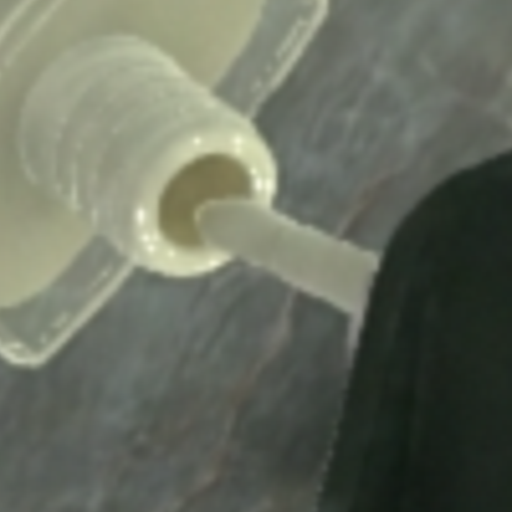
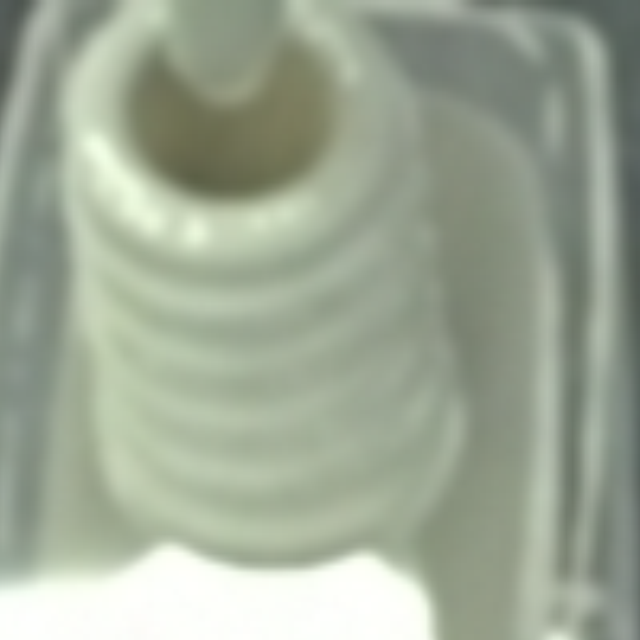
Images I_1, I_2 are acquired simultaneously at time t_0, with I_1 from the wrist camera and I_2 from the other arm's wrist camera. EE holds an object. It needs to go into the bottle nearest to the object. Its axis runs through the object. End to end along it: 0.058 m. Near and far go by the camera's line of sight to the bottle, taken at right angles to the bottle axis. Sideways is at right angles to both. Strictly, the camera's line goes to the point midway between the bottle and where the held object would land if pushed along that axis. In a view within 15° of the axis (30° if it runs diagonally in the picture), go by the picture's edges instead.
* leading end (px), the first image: [210, 213]
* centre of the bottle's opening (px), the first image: [205, 202]
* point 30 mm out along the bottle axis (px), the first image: [476, 402]
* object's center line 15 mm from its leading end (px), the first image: [339, 273]
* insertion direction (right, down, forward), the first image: [-0.59, -0.41, 0.70]
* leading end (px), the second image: [232, 71]
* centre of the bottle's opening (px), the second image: [231, 108]
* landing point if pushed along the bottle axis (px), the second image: [237, 98]
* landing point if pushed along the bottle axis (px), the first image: [200, 206]
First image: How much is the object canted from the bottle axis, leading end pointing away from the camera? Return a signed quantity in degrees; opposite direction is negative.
6
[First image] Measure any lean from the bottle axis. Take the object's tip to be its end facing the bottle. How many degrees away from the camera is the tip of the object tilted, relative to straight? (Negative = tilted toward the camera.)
6°
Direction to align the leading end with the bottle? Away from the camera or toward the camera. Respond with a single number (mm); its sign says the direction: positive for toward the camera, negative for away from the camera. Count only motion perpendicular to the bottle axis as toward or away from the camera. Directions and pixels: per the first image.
0
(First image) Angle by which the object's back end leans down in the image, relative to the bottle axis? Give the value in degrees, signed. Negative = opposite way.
-7
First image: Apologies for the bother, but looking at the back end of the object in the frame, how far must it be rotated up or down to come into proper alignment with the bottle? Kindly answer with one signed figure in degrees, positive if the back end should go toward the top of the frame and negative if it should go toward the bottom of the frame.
-7°
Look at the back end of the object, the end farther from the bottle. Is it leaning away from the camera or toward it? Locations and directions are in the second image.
Toward it
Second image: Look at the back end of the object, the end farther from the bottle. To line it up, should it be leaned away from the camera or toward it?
Away
